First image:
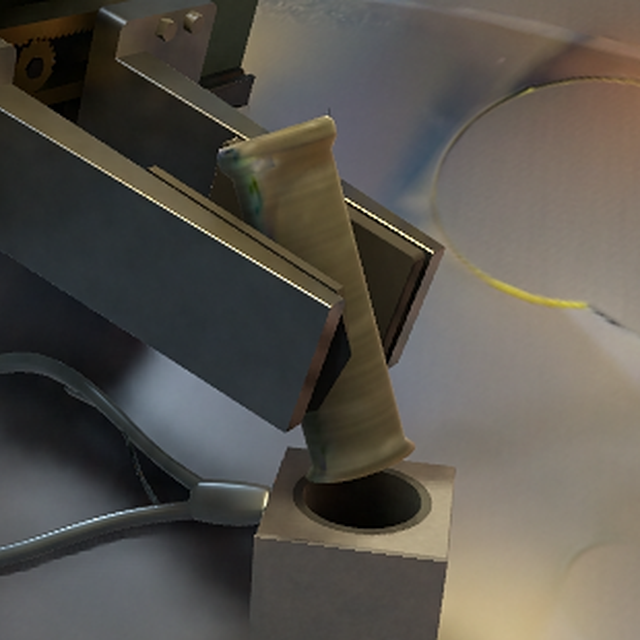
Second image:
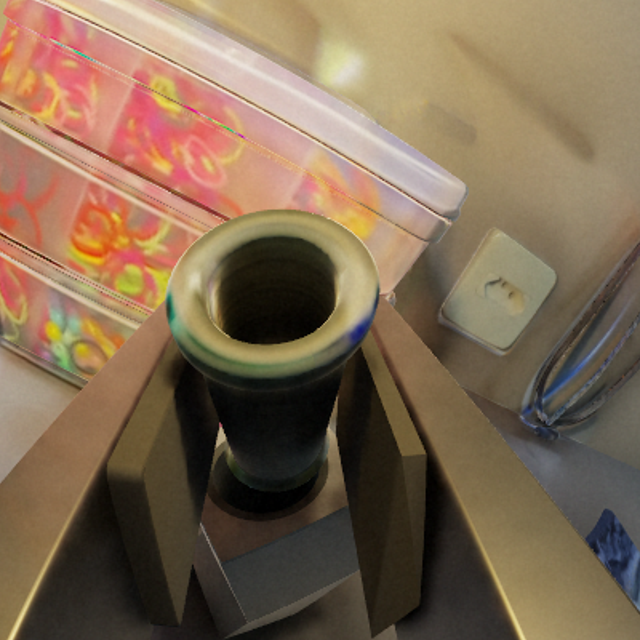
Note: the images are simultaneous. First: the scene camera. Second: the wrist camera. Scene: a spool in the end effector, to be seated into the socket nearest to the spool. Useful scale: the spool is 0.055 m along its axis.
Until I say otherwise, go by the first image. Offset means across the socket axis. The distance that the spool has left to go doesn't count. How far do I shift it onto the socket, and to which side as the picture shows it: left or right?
0.9 mm to the right
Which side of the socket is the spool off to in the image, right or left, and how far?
Left, 0.9 mm
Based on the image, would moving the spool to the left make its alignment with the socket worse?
Yes
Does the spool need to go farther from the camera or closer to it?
Farther from the camera, by 2.7 mm.
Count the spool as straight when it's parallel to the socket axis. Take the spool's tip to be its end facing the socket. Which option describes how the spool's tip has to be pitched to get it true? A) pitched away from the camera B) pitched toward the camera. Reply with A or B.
A
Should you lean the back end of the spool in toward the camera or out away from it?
toward
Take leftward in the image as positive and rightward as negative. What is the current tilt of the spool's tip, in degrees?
-21°
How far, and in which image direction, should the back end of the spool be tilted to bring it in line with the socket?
21° to the right
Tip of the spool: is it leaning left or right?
Right.
